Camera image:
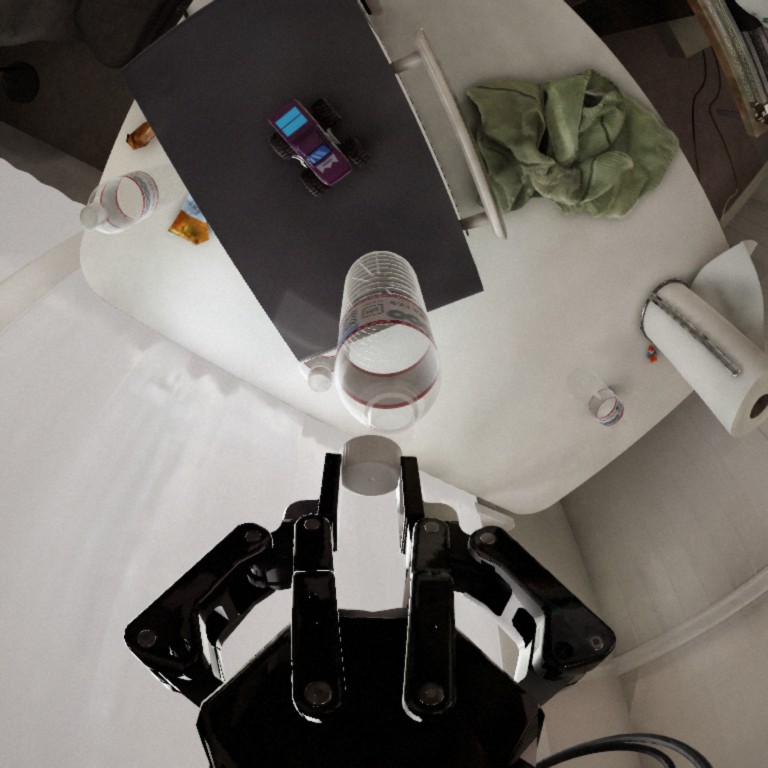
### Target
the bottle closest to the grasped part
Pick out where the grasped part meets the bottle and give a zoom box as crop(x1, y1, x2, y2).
crop(300, 350, 460, 510)
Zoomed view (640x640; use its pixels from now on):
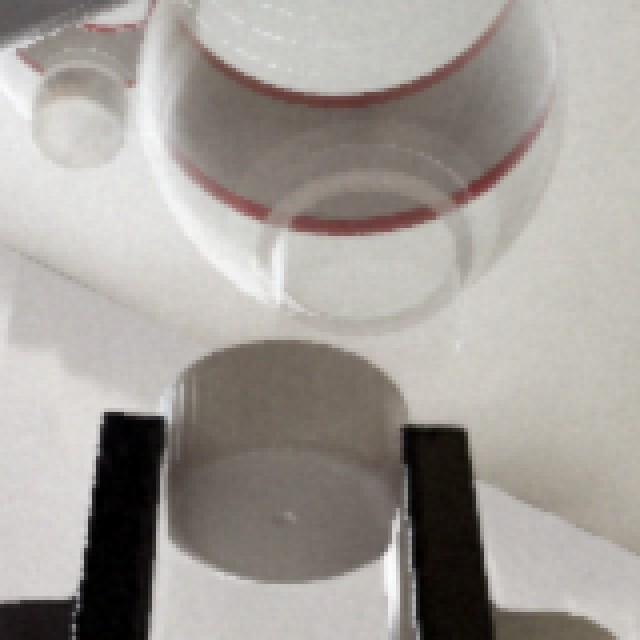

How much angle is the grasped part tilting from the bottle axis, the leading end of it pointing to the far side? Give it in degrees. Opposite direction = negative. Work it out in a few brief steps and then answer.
Leading end at (283, 425)
10 mm back along its center line: (283, 497)
If it were straight, that would be at (284, 495)
The difference has a component of 2.6 px to the far side
At about 6.06 px/mm, that's 2.6 / 6.06 = 0.4 mm
Its back end leans asin(0.4 / 10) = 2° that way, so its leading end points to the near side
So: -2

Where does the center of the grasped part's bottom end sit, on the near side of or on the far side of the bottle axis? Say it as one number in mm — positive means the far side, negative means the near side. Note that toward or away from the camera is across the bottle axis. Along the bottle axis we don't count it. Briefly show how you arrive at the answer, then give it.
Leading end at (283, 425), bottle at (365, 261)
Gap along the axis ≈ 36.7 mm
Pushed straight on, it lands at (279, 210)
Its miss has a component of 55.8 px to the near side
Scale that way ≈ 5.89 px/mm
Offset = 55.8 / 5.89 = 9.5 mm
So: -9.5

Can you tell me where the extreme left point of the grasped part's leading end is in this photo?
(158, 428)

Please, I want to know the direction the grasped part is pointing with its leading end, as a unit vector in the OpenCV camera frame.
[-0.02, -0.64, 0.77]

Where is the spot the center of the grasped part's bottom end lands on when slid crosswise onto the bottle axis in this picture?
(382, 476)
